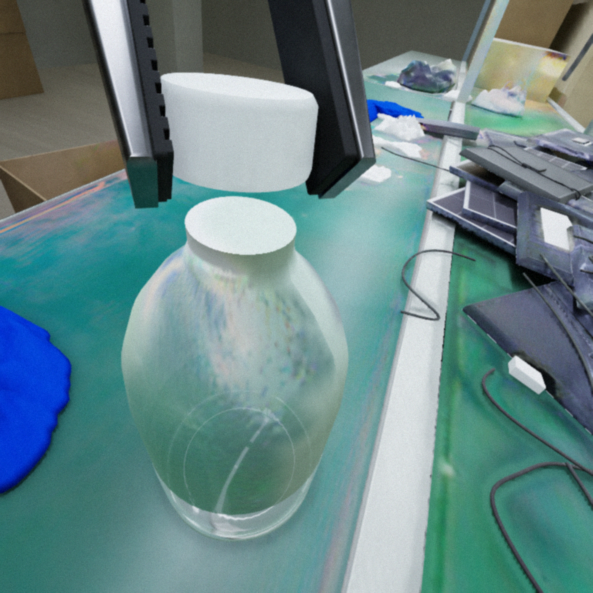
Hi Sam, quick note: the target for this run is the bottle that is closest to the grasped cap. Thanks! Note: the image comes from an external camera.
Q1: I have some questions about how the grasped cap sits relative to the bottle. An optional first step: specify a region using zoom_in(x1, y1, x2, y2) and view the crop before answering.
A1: zoom_in(140, 50, 390, 300)
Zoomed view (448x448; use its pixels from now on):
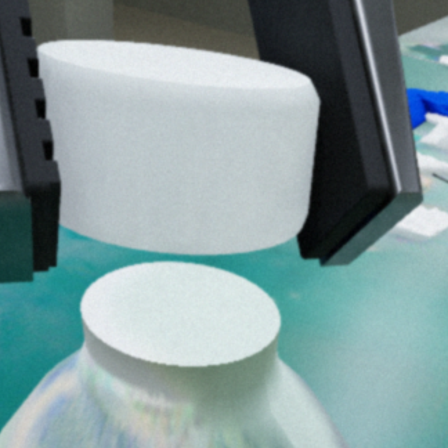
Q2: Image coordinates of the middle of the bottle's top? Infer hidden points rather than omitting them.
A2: x=183, y=308
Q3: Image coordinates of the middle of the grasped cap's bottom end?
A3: x=177, y=206
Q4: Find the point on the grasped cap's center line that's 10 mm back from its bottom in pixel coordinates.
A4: x=178, y=126
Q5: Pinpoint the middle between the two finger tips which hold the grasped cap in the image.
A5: x=206, y=230
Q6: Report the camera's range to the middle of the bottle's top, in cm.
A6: 9.5 cm
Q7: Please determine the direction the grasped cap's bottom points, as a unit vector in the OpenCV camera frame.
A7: [-0.12, 0.78, 0.61]
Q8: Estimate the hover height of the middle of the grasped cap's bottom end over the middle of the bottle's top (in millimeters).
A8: 14.9
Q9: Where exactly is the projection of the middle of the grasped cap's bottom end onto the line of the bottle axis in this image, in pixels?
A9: x=187, y=211
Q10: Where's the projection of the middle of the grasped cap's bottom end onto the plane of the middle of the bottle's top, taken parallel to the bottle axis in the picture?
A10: x=174, y=301
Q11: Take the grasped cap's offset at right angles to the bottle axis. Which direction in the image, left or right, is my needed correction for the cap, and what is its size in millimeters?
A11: Right, 1.4 mm
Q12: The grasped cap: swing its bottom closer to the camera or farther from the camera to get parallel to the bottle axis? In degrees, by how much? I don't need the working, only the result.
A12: 4.7° farther
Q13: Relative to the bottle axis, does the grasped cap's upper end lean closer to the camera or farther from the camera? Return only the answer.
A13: Farther
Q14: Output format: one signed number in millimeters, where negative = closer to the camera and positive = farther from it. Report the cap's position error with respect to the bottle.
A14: 1.6
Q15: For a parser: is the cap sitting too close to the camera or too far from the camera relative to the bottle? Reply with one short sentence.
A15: It is too far from the camera.
